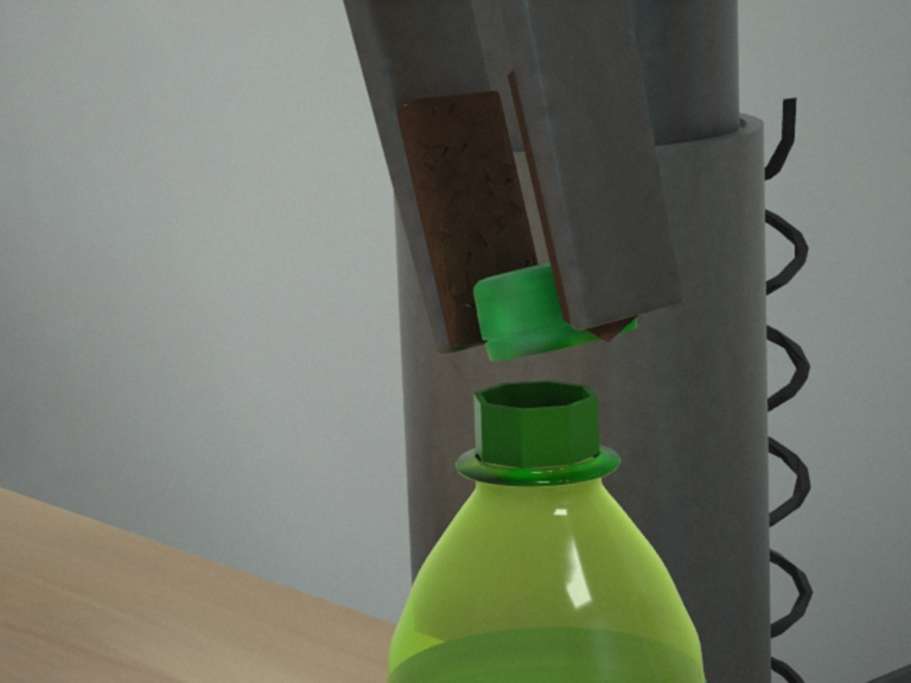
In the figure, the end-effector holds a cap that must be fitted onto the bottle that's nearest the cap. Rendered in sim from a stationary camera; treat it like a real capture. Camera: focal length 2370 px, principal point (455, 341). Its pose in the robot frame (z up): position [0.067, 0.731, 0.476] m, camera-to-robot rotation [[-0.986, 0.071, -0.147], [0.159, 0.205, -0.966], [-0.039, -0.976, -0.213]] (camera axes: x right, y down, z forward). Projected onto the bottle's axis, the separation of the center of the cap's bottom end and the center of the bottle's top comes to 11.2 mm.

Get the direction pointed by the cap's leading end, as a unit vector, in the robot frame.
[-0.16, 0.19, -0.97]

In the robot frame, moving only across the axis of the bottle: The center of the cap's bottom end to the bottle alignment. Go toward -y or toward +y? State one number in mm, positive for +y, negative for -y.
-6.2

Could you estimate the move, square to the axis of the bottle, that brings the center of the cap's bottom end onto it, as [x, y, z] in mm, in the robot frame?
[4.7, -6.2, 0.0]

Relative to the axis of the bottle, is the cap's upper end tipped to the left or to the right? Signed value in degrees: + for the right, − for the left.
-11

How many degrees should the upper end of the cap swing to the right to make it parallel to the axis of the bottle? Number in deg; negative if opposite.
11

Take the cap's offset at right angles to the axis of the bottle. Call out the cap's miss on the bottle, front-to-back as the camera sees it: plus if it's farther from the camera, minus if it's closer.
-5.2 mm

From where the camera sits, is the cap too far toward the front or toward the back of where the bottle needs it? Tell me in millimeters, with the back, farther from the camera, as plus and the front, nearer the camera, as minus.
-5.2 mm

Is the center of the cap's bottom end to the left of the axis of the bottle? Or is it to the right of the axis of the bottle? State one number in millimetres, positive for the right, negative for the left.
5.8

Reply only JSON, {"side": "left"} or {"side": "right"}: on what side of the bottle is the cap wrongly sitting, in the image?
{"side": "right"}

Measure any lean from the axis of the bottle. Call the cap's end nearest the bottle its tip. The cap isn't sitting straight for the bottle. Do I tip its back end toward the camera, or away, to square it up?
Toward

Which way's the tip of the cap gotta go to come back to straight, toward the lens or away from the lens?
Away
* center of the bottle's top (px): (535, 394)
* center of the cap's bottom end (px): (563, 343)
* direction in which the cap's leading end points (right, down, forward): [0.23, 0.97, 0.05]
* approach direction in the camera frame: [0.04, 0.98, 0.21]
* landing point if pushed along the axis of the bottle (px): (565, 400)
